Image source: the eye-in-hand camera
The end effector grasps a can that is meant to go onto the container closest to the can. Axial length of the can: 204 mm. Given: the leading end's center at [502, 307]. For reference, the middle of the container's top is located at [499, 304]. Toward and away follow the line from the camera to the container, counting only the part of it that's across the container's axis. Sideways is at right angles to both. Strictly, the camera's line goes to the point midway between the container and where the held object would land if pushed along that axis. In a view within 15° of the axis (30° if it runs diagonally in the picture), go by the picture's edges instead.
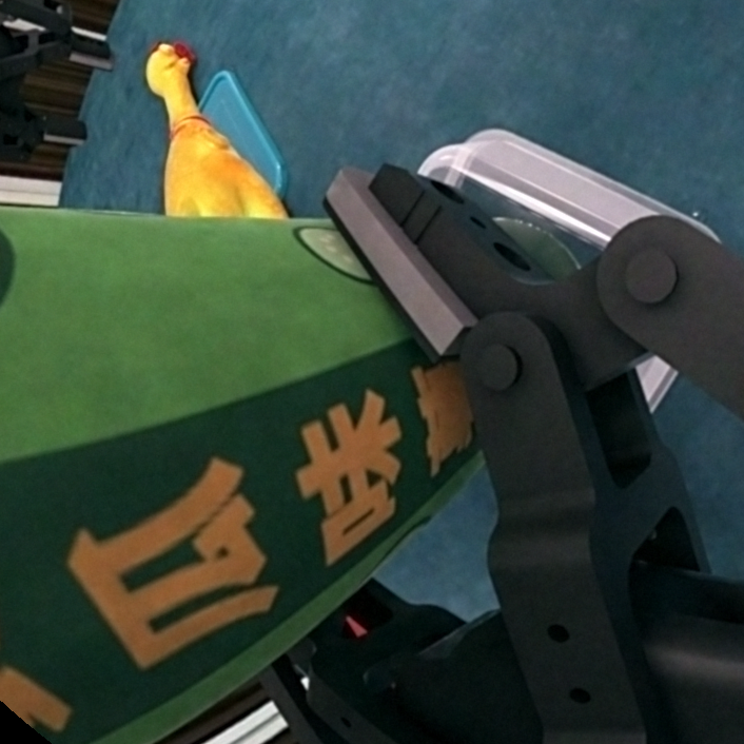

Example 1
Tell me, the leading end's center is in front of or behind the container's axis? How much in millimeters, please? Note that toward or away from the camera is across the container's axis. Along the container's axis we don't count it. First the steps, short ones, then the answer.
Leading end at [502, 307], container at [499, 304]
Gap along the axis ≈ 5.5 mm
Pushed straight on, it lands at [509, 304]
Its miss has a component of 8.6 px toward the viewer
Scale that way ≈ 2.39 px/mm
Offset = 8.6 / 2.39 = 3.6 mm
Final answer: in front, 3.6 mm
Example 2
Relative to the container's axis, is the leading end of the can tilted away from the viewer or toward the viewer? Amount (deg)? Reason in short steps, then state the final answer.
If it were straight, the can would be seen about 27° from end-on
It's seen about 23° from end-on
Its rear end leans 27 - 23 = 4° toward the viewer, so its leading end points away from the viewer
Final answer: away, 4°
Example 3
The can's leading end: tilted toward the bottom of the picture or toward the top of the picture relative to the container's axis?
up
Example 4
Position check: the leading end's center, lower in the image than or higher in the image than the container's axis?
lower
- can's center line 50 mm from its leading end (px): [438, 336]
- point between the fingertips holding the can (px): [289, 333]
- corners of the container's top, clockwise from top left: [429, 144], [688, 277], [575, 466], [360, 316]
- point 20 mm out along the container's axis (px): [474, 313]
